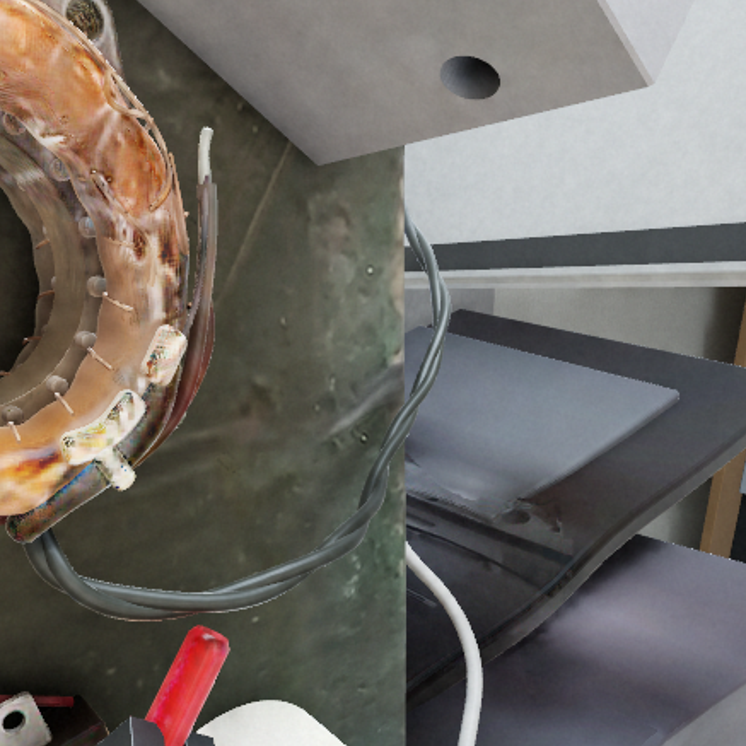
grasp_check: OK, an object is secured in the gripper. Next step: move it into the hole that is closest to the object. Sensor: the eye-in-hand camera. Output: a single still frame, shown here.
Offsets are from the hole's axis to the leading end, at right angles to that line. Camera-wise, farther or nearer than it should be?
Nearer
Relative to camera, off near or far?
Near
